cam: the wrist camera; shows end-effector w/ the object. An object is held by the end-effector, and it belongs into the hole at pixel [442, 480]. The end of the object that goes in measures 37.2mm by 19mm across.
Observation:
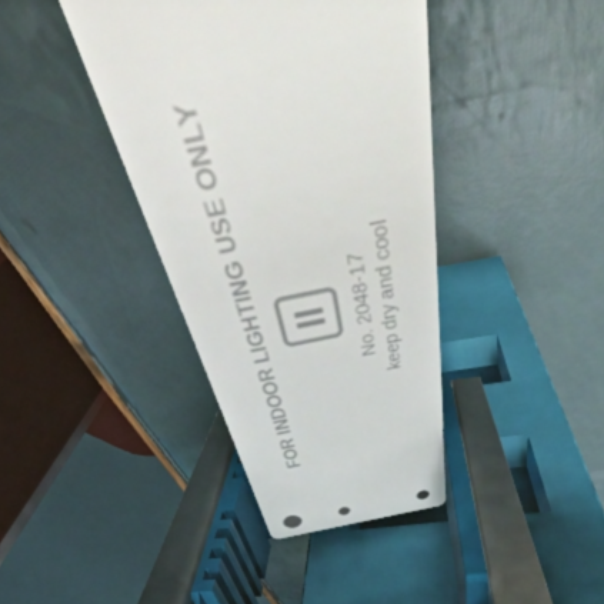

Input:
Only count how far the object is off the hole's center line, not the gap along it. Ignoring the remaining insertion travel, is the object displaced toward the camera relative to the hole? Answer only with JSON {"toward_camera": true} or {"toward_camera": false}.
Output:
{"toward_camera": true}
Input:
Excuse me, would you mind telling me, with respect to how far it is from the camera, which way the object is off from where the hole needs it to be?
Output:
Too near the camera
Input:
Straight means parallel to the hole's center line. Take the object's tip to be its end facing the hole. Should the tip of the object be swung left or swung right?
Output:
It should be swung right.
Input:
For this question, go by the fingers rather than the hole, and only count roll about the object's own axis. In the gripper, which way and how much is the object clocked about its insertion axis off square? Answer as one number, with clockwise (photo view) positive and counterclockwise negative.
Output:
-10°
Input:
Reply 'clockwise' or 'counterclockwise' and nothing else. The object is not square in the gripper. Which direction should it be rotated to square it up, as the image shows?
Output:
clockwise
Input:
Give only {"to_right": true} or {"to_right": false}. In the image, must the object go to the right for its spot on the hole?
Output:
{"to_right": true}
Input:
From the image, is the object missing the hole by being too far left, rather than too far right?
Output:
Yes
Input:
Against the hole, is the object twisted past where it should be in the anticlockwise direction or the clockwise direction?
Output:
anticlockwise
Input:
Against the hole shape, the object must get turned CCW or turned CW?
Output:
CW
